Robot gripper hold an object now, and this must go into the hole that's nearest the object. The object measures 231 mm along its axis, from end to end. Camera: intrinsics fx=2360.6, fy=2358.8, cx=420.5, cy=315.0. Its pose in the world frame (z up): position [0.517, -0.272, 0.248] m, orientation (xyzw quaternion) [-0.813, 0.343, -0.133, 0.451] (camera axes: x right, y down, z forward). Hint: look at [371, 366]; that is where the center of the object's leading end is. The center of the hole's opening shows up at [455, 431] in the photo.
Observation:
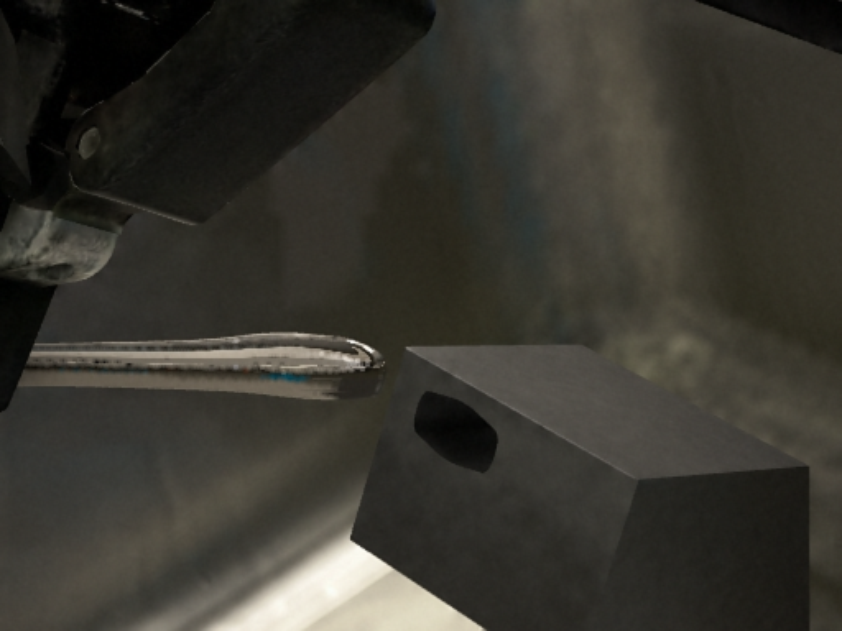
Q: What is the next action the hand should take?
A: Move the object 14.3 mm toward the bottom of the picture and 4.1 mm toward the viewer. Then push it straight in.
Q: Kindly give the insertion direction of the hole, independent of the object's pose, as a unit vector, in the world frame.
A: [0.88, 0.00, -0.47]
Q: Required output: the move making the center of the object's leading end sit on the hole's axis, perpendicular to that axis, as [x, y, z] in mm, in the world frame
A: [-5.4, -9.5, -10.1]
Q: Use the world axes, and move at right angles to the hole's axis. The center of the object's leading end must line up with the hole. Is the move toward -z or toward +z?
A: -z
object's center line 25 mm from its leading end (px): [284, 365]
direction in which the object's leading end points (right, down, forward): [0.68, 0.02, 0.73]
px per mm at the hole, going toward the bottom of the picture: 4.7
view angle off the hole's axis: 42.7 degrees
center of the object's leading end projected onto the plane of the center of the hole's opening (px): [438, 364]
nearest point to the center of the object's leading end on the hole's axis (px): [388, 434]
